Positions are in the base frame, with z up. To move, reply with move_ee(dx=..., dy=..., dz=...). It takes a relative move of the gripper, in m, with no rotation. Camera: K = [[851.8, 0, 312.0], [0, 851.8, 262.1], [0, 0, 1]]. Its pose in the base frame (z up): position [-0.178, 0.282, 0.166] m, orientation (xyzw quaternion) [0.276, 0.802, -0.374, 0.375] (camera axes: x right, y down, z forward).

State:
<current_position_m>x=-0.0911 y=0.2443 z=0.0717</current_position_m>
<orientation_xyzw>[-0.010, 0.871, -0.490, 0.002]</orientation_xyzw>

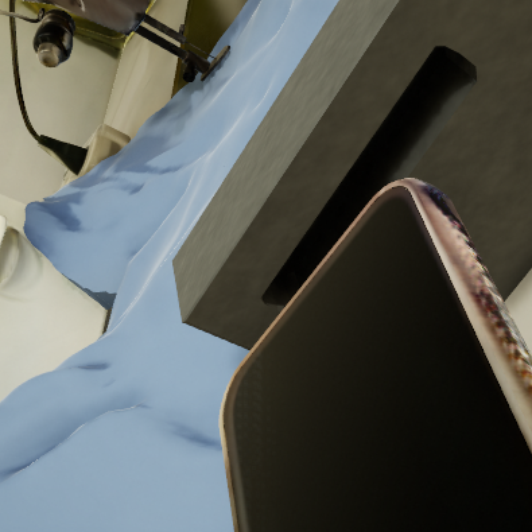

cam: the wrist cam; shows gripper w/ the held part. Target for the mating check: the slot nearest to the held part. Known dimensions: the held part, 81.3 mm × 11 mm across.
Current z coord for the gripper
0.0717 m
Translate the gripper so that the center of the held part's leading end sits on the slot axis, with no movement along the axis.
move_ee(dx=-0.0199, dy=-0.0020, dz=-0.0110)
